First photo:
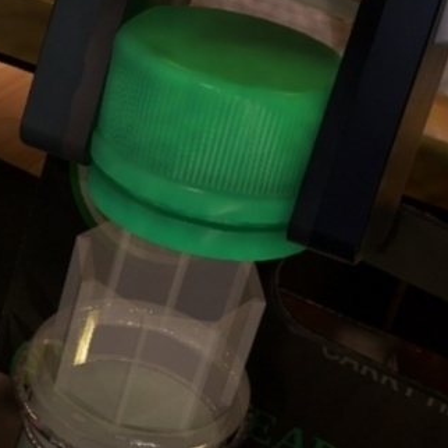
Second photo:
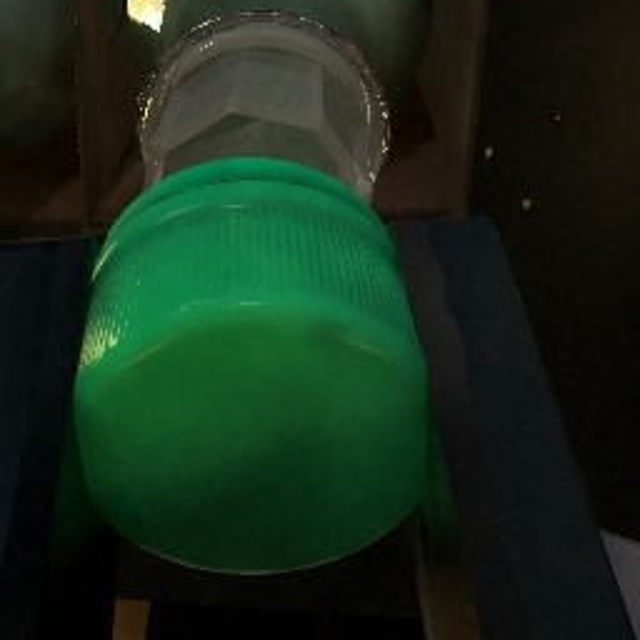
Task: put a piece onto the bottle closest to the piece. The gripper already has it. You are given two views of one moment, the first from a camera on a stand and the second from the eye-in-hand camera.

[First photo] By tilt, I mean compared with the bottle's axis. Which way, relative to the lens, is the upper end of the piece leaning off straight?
Away from the lens
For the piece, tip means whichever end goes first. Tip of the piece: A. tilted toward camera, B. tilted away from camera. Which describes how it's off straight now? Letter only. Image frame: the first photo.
A
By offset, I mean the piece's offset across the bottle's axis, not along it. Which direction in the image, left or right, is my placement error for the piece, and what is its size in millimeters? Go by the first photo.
Right, 1 mm
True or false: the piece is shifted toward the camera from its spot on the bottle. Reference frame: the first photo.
False
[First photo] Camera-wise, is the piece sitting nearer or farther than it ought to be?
farther
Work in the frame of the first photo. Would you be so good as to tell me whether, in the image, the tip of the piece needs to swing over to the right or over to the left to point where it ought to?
It needs to swing 4° over to the left.
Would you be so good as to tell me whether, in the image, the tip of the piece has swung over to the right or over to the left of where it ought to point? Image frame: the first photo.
It has swung 4° over to the right.
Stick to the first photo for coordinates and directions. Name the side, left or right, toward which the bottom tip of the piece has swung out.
right
